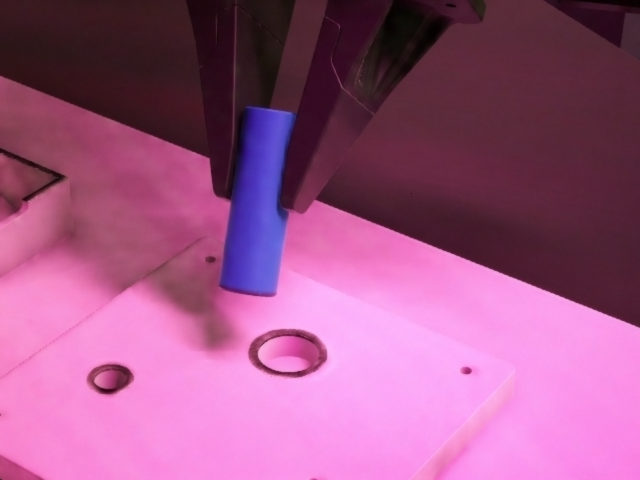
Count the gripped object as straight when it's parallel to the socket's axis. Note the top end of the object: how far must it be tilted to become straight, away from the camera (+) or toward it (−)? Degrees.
-30°
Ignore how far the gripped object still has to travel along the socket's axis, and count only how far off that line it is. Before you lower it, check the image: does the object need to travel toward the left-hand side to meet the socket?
No
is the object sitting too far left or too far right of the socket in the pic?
too far left
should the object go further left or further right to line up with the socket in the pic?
further right
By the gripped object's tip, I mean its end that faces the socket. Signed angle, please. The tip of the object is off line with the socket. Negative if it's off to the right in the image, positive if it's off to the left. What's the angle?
9°
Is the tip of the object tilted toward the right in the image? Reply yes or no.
no
